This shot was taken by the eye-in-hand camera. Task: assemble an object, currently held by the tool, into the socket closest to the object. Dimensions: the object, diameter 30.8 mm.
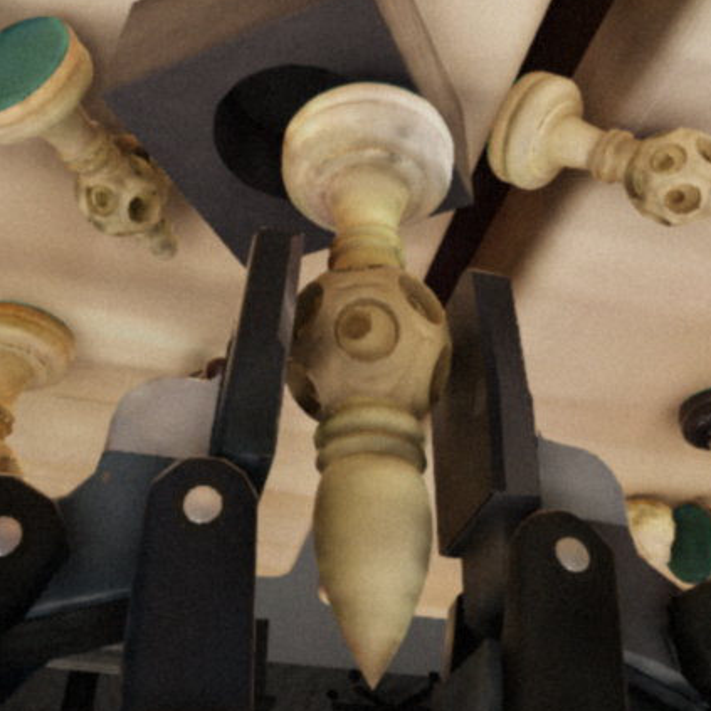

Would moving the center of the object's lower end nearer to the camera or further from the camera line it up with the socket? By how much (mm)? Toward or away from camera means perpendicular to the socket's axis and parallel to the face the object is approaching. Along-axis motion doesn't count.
further, 3.3 mm
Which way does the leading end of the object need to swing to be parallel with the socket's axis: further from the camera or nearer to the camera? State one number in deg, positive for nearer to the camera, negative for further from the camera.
0
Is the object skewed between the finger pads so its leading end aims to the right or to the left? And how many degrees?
left, 1°
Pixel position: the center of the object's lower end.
(367, 148)
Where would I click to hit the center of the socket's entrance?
(300, 138)
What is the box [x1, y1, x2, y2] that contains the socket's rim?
[213, 64, 387, 202]
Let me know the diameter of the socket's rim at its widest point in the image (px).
175 px
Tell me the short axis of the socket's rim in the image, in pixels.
136 px
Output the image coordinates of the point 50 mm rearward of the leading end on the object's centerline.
(365, 378)
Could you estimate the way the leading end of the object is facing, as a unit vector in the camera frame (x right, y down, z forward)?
[0.02, -0.75, 0.66]
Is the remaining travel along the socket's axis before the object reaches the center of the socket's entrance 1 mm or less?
no
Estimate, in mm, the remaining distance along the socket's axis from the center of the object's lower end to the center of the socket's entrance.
5.7 mm
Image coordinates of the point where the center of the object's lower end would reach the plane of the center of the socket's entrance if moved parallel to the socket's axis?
(367, 128)
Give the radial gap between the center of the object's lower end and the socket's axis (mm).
13.1 mm
